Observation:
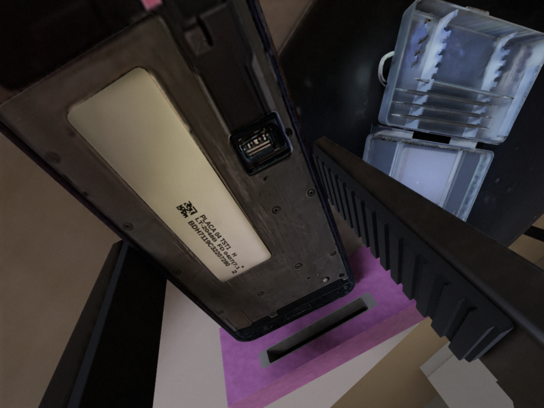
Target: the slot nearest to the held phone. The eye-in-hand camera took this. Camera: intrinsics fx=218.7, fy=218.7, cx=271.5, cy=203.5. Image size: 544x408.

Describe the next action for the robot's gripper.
Tilt the held phone's back end 8.9 degrees down in the image, pivoting on its leading end. Move the held phone 0.8 mm right and 1.3 mm down in the image. Then push it straight in.
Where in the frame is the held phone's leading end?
(298, 312)
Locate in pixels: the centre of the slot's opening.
(315, 330)
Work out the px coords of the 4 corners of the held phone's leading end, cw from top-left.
(247, 330), (345, 282), (352, 293), (249, 343)
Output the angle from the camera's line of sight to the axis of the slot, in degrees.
20.8 degrees
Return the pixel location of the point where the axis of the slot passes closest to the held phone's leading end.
(299, 314)
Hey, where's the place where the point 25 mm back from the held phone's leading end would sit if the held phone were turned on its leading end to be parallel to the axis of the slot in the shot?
(280, 295)
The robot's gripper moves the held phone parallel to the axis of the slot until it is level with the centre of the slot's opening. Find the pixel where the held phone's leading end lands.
(314, 328)
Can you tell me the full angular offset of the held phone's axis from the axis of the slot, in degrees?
9.0 degrees
